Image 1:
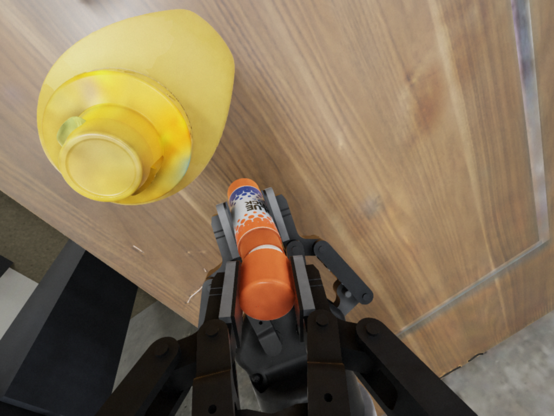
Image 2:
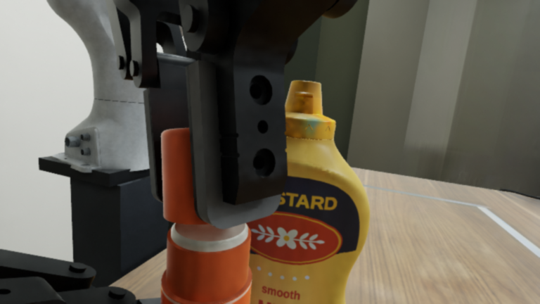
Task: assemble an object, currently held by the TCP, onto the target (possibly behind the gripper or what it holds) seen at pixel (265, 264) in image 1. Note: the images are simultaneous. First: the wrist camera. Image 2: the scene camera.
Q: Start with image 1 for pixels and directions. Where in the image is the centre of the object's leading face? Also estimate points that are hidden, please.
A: (265, 268)

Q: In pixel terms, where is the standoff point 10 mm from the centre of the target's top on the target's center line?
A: (269, 275)

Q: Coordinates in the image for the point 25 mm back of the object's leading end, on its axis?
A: (267, 303)

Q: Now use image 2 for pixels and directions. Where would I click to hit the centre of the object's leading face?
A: (211, 211)

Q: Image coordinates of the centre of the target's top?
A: (211, 224)

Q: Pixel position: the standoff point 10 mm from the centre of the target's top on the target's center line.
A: (212, 192)

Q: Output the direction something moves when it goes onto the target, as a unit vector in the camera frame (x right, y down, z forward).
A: [-0.09, 0.98, 0.17]

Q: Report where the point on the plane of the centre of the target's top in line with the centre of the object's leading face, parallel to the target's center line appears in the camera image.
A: (211, 222)

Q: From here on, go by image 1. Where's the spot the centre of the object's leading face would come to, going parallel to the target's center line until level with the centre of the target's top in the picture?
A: (264, 263)

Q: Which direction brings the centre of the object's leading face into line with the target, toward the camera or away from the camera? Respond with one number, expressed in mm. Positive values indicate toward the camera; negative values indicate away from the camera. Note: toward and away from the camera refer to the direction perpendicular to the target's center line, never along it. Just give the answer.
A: -0.6

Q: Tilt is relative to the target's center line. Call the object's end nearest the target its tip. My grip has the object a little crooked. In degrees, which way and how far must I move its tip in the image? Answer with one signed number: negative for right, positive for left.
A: 10°

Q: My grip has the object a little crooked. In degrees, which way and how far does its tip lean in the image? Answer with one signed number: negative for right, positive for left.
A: -10°

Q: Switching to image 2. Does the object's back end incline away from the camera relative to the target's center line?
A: yes

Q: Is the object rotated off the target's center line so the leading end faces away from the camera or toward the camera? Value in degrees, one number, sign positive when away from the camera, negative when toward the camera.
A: -9
